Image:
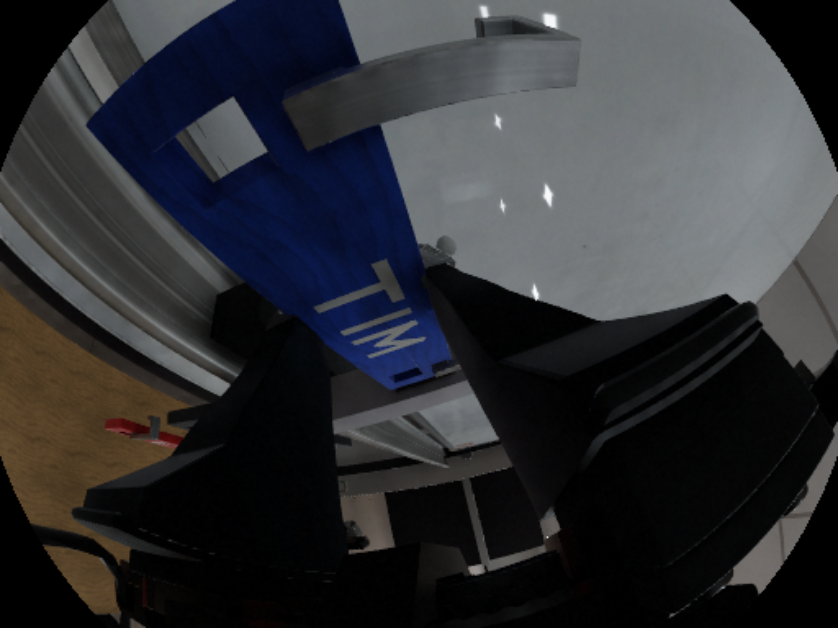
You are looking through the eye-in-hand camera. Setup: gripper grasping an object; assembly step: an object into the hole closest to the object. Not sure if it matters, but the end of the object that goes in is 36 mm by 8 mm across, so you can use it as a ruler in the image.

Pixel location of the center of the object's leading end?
(420, 373)
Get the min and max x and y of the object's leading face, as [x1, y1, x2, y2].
[386, 355, 454, 390]
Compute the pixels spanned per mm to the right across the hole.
1.6
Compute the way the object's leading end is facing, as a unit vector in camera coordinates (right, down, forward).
[0.18, 0.41, 0.90]
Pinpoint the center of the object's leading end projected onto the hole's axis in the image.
(413, 365)
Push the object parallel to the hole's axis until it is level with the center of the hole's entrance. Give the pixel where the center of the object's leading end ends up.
(426, 382)
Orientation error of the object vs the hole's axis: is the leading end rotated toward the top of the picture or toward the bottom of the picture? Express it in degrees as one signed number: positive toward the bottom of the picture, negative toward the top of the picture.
-4
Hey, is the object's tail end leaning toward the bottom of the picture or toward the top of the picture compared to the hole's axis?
Down
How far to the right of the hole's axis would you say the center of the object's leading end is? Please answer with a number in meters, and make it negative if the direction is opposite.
0.0038
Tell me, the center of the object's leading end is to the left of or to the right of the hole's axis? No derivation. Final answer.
Right
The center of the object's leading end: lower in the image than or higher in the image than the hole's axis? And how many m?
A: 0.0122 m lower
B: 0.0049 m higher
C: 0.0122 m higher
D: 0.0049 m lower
D
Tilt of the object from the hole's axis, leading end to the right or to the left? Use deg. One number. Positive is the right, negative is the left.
-2
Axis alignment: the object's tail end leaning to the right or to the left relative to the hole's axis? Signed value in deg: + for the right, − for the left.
2
